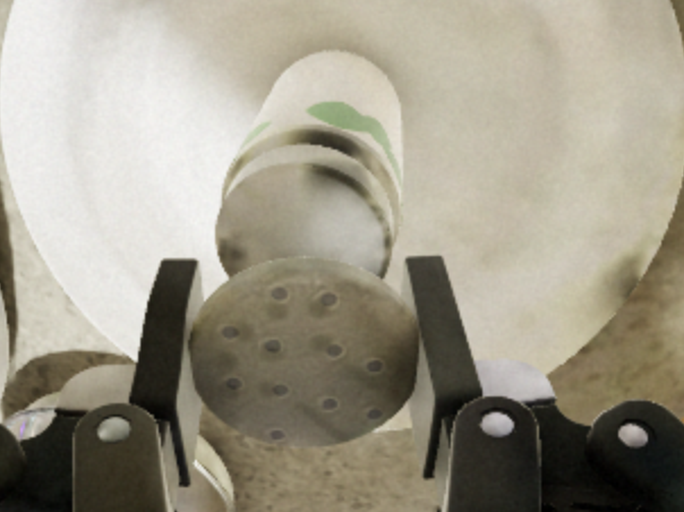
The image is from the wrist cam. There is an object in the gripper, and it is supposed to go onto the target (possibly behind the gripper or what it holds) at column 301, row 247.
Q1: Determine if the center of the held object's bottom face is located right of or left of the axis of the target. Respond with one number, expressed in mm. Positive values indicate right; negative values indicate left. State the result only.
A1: 5.0
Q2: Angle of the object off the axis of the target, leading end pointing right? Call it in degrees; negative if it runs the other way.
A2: -7
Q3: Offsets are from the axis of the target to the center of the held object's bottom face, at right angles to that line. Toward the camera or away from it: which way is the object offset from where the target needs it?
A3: Toward
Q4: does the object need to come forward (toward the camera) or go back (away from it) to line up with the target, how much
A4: back, 5.7 mm
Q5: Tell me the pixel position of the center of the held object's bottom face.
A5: (305, 351)
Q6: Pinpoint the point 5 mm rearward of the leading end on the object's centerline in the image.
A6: (305, 370)
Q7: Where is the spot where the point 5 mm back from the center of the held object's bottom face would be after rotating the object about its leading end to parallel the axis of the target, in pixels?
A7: (301, 369)
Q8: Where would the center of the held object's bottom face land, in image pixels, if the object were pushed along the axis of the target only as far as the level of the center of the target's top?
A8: (328, 230)
